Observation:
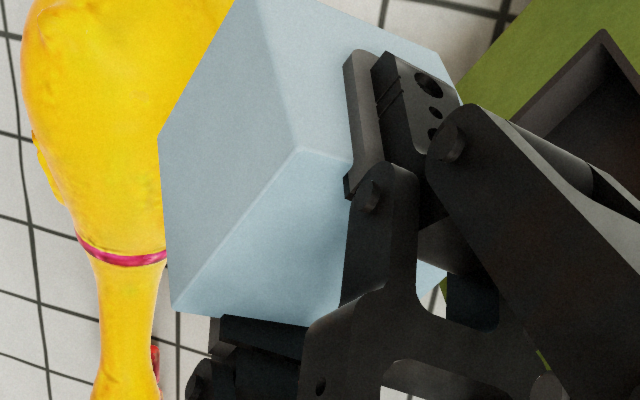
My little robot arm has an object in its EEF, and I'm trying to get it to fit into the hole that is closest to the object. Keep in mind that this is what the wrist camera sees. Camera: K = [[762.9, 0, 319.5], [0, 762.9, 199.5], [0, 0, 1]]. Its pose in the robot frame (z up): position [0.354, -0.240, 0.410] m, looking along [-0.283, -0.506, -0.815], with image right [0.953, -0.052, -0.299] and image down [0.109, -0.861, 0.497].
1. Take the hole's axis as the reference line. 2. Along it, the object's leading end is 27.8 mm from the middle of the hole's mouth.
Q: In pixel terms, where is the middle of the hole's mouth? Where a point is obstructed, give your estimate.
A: [565, 190]

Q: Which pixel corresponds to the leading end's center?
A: [406, 196]

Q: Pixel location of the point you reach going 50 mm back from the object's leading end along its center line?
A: [212, 142]

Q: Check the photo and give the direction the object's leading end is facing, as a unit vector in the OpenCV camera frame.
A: [0.82, 0.21, 0.53]

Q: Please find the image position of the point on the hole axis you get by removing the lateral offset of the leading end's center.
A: [478, 159]

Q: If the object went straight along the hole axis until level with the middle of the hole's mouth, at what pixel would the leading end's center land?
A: [491, 222]

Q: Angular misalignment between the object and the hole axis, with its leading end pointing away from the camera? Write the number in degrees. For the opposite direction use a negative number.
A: +1

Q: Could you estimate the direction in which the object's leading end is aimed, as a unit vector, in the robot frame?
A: [0.66, -0.49, -0.57]

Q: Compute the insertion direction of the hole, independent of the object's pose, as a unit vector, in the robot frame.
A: [0.66, -0.51, -0.56]

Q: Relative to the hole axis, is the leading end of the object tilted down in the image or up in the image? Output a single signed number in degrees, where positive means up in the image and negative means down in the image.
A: +1

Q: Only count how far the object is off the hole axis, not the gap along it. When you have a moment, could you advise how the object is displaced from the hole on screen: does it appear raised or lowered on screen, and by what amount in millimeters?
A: Lowered, 12.8 mm

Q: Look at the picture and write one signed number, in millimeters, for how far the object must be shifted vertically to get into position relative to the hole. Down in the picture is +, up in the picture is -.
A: -12.8 mm

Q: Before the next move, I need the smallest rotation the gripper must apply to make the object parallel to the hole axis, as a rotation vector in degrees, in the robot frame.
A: [-1, -1, 0]

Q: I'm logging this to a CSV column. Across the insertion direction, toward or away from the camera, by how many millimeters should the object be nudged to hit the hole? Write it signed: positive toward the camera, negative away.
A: 18.9

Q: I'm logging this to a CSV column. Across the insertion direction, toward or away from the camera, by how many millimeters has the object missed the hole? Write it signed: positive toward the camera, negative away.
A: -18.9
